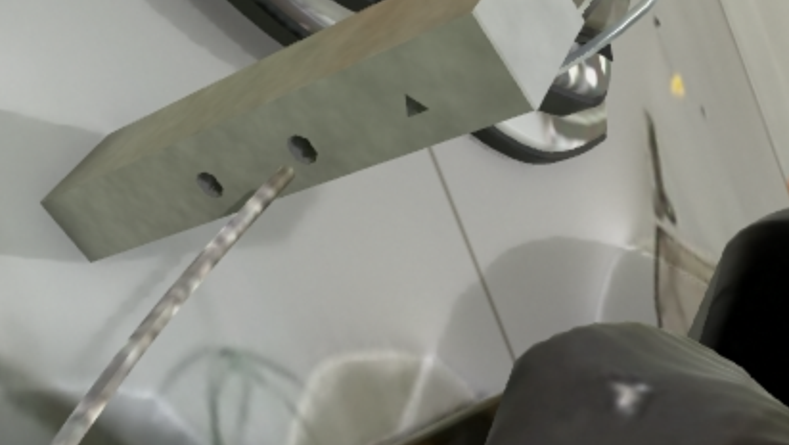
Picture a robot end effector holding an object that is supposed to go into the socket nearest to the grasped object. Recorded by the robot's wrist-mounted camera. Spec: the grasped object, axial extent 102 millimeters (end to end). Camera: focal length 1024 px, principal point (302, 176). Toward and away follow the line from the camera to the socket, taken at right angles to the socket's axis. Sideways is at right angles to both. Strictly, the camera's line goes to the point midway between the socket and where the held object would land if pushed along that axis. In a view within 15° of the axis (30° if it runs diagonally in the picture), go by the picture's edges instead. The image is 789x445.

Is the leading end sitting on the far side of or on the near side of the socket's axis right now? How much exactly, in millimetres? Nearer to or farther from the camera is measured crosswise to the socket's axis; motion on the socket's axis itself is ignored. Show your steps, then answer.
Leading end at (288, 171), socket at (301, 149)
Gap along the axis ≈ 10.0 mm
Pushed straight in, it lands at (308, 144)
Its miss has a component of 8.2 px to the near side
Scale that way ≈ 3.09 px/mm
Offset = 8.2 / 3.09 = 2.7 mm
=> near side, 2.7 mm
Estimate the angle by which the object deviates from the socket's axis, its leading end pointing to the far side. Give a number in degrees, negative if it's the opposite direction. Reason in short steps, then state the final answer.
If it were straight, the object would be seen about 48° from end-on
It's seen about 49° from end-on
Its tail end leans 49 - 48 = 1° to the far side, so its leading end points to the near side
=> -1
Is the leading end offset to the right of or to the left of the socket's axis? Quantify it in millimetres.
right, 0.5 mm
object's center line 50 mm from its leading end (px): (161, 334)
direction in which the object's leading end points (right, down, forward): [0.45, -0.60, 0.66]
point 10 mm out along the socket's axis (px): (281, 176)
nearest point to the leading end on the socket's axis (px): (281, 176)
